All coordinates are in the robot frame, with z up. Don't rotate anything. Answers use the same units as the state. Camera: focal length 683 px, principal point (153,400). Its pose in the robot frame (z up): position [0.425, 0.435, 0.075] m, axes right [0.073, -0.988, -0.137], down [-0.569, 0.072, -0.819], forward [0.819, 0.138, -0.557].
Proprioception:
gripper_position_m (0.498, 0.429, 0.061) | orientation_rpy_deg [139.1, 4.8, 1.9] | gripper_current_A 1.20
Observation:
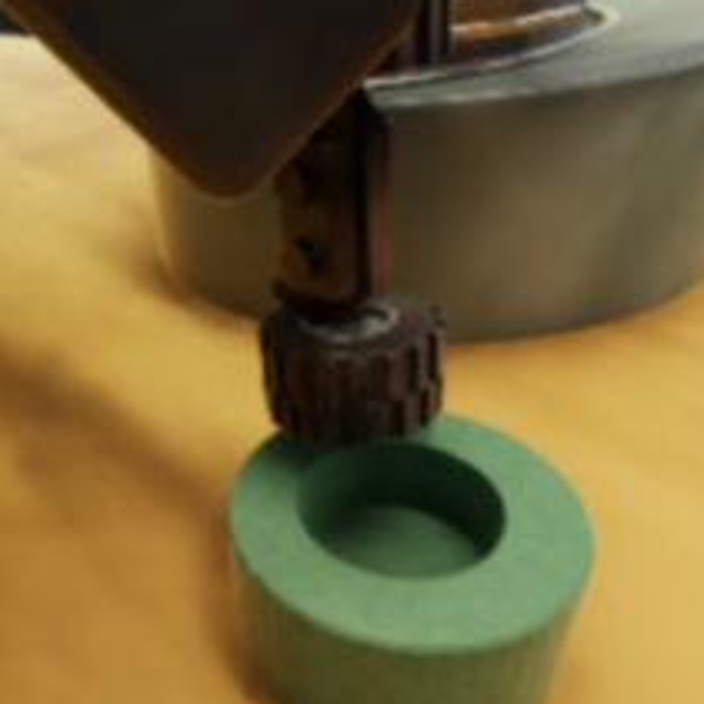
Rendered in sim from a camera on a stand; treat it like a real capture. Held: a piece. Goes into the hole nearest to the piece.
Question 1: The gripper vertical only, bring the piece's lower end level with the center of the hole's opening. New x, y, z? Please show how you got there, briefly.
Now at (0.498, 0.429, 0.061)
Move by (0.000, 0.000, -0.004)
x: 0.498 + 0.000 = 0.498
y: 0.429 + 0.000 = 0.429
z: 0.061 - 0.004 = 0.057
Answer: (0.498, 0.429, 0.057)
